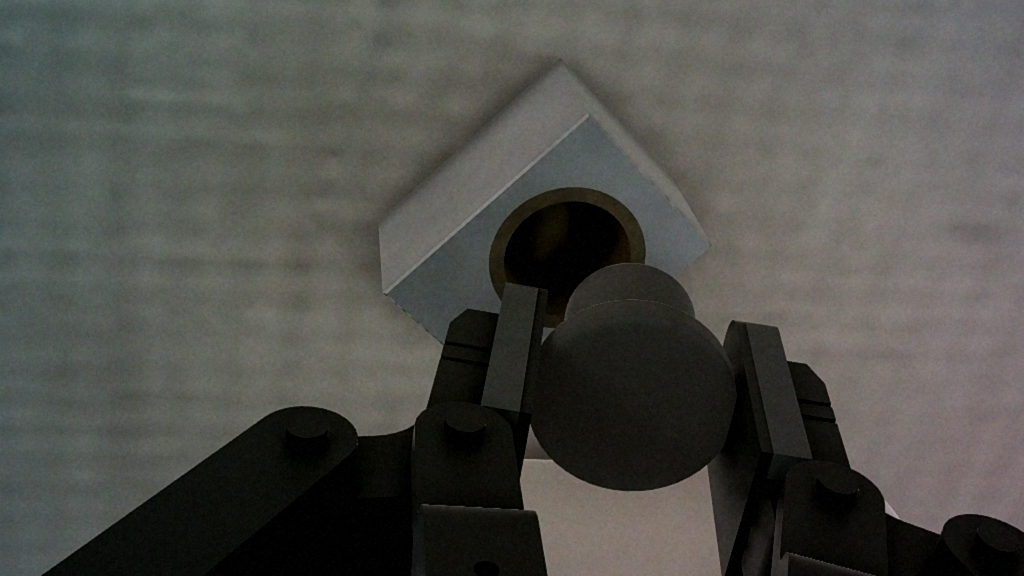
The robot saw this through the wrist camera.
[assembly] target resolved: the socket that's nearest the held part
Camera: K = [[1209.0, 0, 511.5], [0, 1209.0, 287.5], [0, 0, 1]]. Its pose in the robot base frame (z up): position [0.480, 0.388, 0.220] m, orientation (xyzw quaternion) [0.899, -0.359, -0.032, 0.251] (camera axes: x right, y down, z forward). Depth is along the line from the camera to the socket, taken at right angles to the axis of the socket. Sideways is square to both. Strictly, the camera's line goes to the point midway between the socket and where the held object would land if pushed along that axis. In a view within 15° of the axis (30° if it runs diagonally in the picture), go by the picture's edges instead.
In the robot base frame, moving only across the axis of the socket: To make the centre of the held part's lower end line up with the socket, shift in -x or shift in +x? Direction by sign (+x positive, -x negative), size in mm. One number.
-5
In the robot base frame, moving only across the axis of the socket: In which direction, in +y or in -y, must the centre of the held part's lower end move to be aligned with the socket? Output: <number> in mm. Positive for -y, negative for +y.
-5
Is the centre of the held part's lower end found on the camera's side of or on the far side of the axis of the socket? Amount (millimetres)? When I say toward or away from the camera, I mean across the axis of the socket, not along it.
Far side, 3 mm
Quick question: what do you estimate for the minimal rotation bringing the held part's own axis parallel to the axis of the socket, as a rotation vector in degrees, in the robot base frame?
[9, 8, 0]
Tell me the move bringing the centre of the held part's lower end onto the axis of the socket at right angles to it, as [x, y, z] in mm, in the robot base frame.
[-4.8, 4.9, 0.0]
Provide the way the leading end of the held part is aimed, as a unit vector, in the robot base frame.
[0.13, -0.15, -0.98]
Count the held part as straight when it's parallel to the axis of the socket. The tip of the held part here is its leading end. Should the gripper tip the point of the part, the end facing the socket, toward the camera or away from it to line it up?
Toward the camera
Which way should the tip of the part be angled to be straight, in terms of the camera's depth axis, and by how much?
Toward the camera, 5°
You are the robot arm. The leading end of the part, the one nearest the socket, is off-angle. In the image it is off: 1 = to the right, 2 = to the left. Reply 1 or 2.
1
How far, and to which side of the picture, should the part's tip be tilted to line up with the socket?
10° to the left
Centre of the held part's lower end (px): (629, 317)
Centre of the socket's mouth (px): (567, 260)
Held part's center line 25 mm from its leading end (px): (631, 399)
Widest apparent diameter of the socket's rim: 129 px
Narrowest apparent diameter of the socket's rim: 112 px
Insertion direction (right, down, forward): [-0.12, -0.47, 0.87]
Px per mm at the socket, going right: 5.6
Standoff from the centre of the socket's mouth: 21 mm
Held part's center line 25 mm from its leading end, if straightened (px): (664, 402)
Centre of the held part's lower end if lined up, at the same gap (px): (588, 317)
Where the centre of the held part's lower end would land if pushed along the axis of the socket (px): (605, 260)
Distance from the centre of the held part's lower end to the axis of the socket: 7 mm
